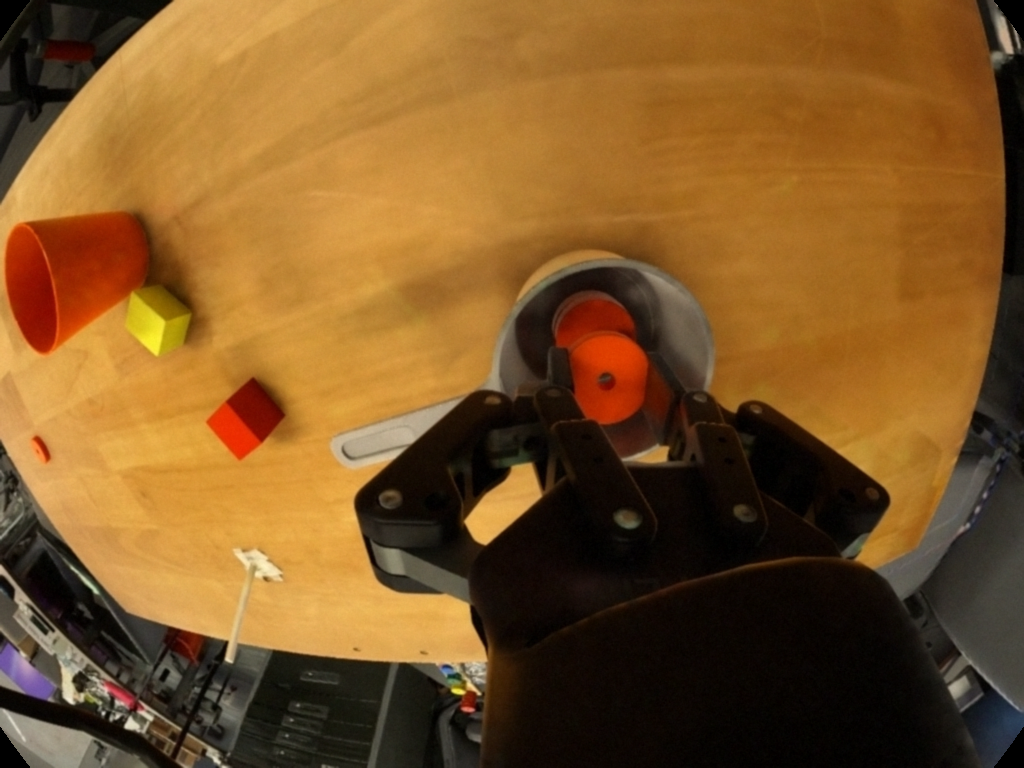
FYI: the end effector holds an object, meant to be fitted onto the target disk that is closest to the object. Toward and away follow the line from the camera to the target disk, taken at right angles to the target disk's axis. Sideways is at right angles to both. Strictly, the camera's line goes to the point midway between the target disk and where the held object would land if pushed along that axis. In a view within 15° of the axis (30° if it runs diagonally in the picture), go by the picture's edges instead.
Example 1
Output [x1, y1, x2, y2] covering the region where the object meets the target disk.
[490, 250, 660, 420]
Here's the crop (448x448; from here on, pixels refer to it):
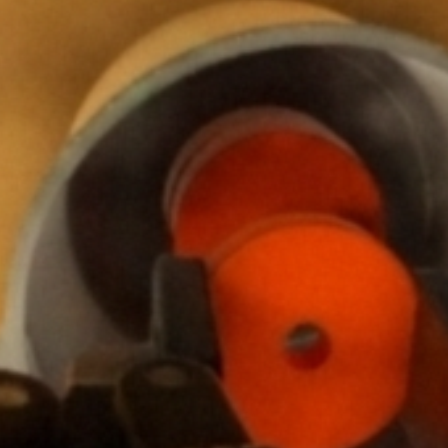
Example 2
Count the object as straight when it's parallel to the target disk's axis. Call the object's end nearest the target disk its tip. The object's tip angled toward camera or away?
away
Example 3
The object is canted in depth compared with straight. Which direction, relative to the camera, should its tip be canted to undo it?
Toward the camera
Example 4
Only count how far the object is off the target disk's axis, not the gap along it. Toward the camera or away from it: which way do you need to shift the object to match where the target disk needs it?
Toward
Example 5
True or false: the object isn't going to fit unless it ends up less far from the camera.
True
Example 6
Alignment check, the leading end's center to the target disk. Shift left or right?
Right
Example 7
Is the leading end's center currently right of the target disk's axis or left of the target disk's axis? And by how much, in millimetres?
Left, 3 mm
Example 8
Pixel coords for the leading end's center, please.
(297, 327)
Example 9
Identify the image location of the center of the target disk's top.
(281, 235)
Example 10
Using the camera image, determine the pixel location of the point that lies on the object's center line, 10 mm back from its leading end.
(309, 344)
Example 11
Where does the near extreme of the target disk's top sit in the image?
(243, 139)
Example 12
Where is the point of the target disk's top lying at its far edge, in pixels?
(316, 325)
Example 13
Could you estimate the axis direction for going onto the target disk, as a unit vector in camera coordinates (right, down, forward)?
[0.03, -0.45, 0.89]
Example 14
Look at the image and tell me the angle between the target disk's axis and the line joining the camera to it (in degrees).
22.8°
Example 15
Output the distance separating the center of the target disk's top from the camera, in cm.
19.3 cm
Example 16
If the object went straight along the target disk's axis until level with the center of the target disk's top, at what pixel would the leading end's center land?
(278, 275)
